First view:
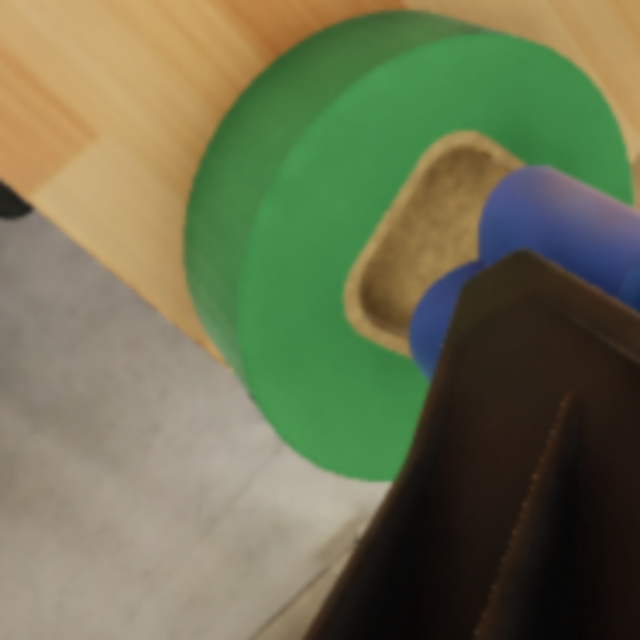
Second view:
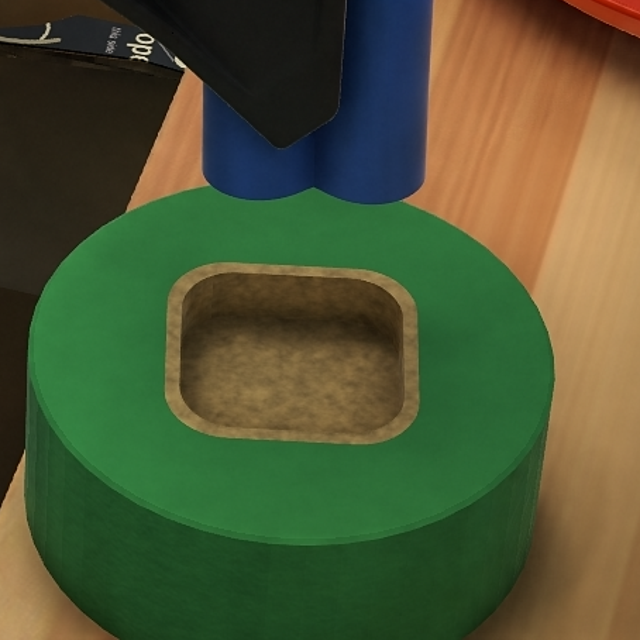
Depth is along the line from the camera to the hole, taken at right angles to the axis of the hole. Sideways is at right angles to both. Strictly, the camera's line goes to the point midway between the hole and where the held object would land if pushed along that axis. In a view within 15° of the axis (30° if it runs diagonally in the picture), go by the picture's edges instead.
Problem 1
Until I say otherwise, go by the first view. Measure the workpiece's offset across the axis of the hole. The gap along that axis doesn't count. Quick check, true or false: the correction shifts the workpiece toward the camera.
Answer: False
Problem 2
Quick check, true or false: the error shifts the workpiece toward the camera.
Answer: True
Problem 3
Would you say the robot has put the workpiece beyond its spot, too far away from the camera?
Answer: No
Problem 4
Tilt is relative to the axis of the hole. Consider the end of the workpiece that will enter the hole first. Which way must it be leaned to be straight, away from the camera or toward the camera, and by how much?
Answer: Toward the camera, 8°
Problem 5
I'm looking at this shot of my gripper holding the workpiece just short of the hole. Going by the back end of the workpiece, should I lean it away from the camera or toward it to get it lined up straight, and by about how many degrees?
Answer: Away from the camera, 8°
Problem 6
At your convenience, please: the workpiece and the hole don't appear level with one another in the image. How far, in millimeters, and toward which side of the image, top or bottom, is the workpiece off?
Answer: Toward the top, 1 mm
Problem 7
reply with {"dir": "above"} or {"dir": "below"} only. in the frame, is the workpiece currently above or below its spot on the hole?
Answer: {"dir": "above"}
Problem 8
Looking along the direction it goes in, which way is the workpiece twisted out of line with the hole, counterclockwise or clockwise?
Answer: It's twisted 2° clockwise out of line.
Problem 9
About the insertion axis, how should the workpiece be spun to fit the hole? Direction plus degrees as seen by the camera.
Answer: CCW 2°
